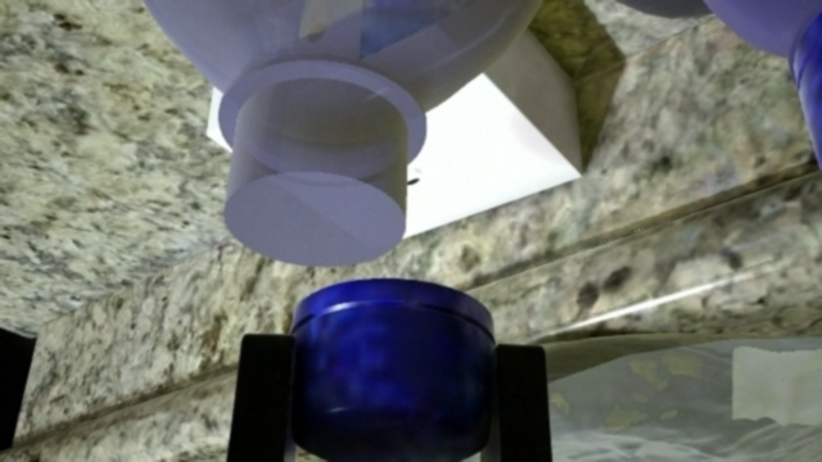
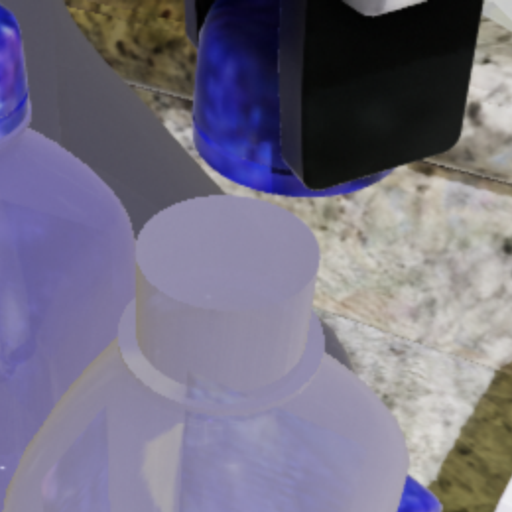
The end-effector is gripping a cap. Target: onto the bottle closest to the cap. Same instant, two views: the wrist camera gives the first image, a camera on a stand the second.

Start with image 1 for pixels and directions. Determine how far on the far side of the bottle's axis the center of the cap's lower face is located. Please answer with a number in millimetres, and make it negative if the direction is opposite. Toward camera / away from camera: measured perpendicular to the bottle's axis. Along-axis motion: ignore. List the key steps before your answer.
Image 1: leading end at (393, 324), bottle at (315, 223)
Image 2: leading end at (296, 135), bottle at (226, 248)
Let g be the gap along the axis, d the offset away from image 1's camera, and s the offset to the right in image 1
s ≈ 12.2 mm
In image 1 it looks 14.5 mm out along the axis: 0.86 g + 0.51 d - 0.03 s = 14.5
In image 2 it looks 8.8 mm across the axis (right is positive): 0.91 d - 0.41 s = 8.8
Solving: g = 8.3 mm, d = 15.2 mm
Answer: 15.2
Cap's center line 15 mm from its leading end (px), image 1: (389, 418)
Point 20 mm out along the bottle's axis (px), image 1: (305, 353)
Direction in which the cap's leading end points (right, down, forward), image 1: [0.03, -0.86, 0.51]
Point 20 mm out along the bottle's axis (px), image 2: (236, 125)
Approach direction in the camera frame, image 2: [0.07, 0.71, 0.70]
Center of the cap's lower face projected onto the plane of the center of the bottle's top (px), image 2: (290, 181)
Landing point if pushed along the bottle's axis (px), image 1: (394, 277)
